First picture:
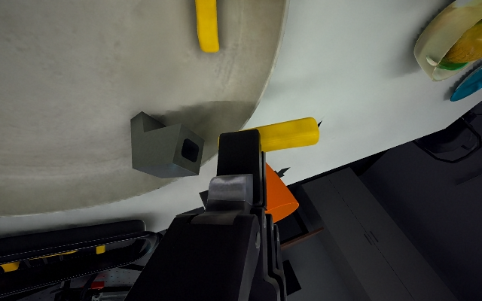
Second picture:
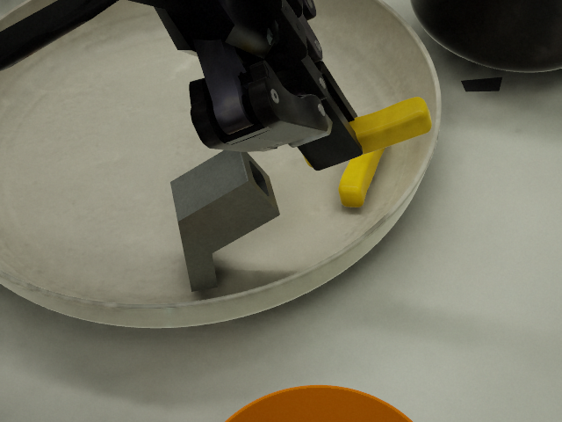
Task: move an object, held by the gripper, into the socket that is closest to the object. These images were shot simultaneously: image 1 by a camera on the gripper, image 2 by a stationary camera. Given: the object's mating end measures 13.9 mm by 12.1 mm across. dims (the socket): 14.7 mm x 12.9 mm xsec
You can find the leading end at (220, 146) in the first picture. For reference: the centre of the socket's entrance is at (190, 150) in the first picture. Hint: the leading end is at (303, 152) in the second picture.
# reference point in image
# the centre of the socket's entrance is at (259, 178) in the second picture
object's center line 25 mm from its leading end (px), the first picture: (262, 139)
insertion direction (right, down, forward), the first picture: [-0.89, 0.13, 0.44]
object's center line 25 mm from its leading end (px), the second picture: (360, 134)
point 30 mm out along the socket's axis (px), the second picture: (320, 143)
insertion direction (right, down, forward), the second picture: [-0.85, 0.48, 0.24]
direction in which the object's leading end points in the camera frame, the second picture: [-0.92, 0.28, 0.28]
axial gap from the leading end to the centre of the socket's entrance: 0.022 m
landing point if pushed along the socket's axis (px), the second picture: (258, 178)
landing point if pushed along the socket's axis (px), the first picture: (190, 151)

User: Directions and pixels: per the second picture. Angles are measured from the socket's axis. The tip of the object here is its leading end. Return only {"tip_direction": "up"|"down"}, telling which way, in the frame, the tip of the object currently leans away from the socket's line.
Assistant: {"tip_direction": "up"}

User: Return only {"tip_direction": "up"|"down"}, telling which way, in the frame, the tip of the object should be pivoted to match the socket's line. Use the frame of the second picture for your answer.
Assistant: {"tip_direction": "down"}

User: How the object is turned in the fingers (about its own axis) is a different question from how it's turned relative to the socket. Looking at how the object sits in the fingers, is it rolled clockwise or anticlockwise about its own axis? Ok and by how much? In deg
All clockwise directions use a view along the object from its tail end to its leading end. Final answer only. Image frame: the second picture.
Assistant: 1° clockwise

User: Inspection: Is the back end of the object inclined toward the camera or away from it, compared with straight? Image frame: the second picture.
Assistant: The back end is inclined 3° toward the camera.

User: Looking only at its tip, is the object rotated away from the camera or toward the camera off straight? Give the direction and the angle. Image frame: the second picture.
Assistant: Away from the camera, 3°

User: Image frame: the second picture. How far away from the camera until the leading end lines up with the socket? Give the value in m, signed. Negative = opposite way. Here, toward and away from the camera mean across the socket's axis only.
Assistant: 0.001

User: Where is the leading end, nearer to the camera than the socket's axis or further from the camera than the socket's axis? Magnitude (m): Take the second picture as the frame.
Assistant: 0.001 m nearer

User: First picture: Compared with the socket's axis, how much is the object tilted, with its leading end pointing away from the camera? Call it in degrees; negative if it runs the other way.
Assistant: -12
